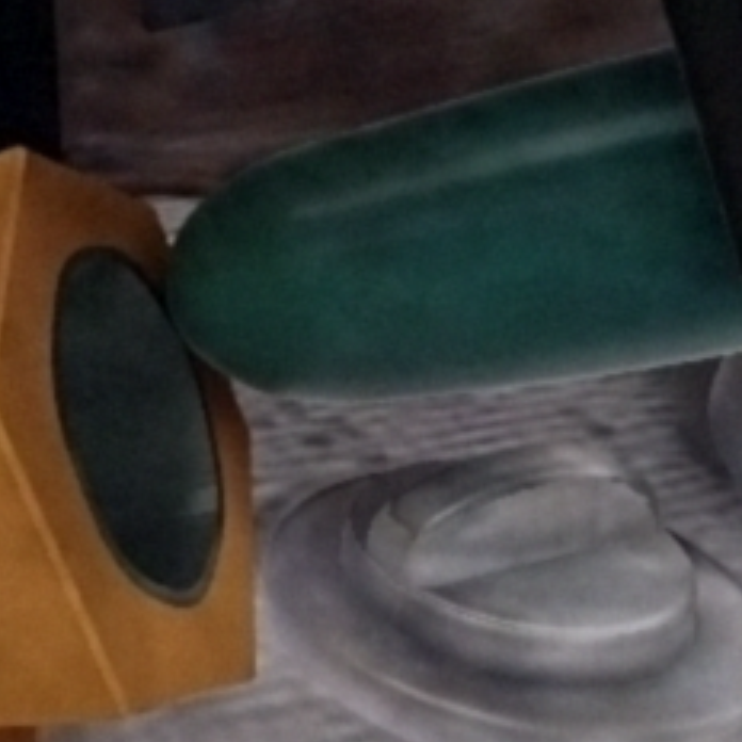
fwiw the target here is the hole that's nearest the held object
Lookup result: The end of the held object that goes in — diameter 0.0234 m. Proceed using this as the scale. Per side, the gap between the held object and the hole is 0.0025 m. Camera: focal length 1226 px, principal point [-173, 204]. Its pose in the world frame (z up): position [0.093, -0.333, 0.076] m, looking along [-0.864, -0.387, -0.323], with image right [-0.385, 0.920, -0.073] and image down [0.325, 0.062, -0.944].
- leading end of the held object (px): [172, 303]
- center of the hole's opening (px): [144, 418]
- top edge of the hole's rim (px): [98, 256]
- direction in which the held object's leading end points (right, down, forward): [-0.81, 0.25, 0.54]

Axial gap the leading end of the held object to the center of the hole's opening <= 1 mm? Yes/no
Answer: yes
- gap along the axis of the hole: 0.7 mm
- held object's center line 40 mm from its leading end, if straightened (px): [661, 172]
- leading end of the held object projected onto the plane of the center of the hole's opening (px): [165, 305]

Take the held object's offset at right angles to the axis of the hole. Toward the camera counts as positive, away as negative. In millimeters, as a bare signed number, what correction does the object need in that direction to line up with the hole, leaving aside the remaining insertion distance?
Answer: 12.2

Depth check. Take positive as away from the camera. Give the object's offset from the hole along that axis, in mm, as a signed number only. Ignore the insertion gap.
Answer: +12.2

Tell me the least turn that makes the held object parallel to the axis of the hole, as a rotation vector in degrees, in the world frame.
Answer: [3, 0, -1]

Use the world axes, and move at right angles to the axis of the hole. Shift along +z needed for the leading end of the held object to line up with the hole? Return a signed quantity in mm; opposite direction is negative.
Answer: -4.1

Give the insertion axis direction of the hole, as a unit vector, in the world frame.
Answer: [-0.09, -0.91, -0.40]

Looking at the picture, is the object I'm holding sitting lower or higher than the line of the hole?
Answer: higher

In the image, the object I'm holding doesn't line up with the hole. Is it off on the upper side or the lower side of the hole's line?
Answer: upper
